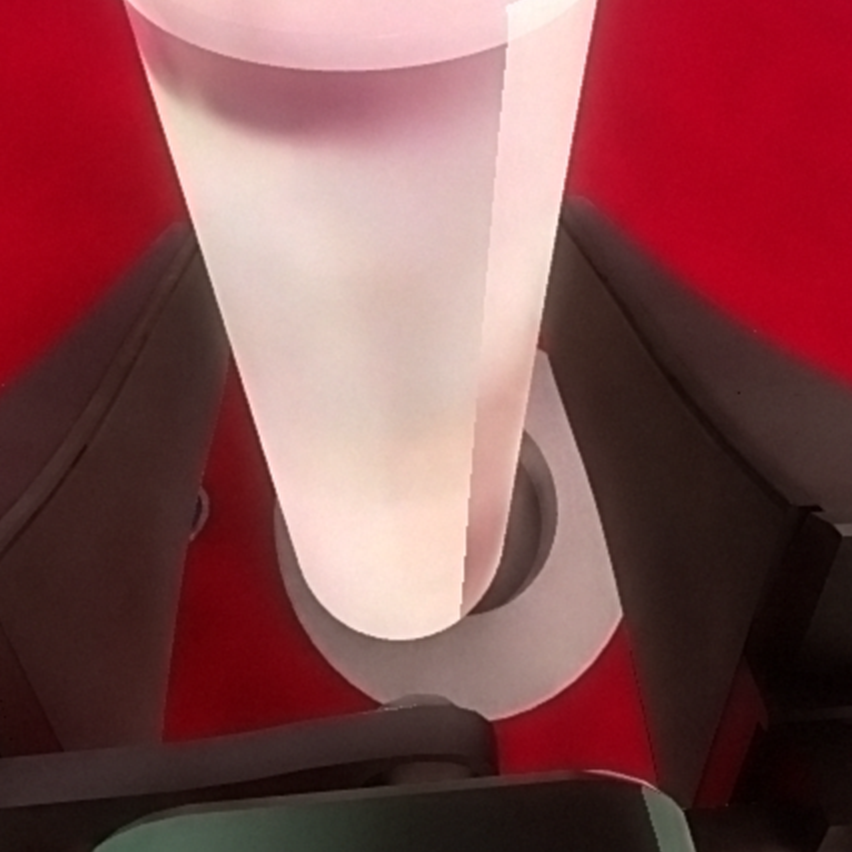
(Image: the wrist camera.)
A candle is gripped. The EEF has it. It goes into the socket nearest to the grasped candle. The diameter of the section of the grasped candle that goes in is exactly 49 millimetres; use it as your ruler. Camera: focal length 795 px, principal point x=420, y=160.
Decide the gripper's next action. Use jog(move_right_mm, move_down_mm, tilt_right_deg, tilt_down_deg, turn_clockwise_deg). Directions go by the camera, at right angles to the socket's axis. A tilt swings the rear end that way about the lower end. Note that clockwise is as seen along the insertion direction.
jog(14.4, -6.6, 1, 14, 0)

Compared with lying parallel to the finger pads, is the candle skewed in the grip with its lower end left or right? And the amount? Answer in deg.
0 degrees
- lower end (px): x=399, y=524
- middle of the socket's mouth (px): x=457, y=500
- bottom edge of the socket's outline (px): x=460, y=616
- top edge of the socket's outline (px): x=455, y=399
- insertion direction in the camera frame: [-0.02, 0.52, 0.85]
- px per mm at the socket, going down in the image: 4.3
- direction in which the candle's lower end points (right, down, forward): [0.00, 0.72, 0.70]

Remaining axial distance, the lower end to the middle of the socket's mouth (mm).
Can't tell exactly from nearly end-on: roughly 0 to 14 mm. A look from the side would help.
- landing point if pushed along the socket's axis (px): x=399, y=529
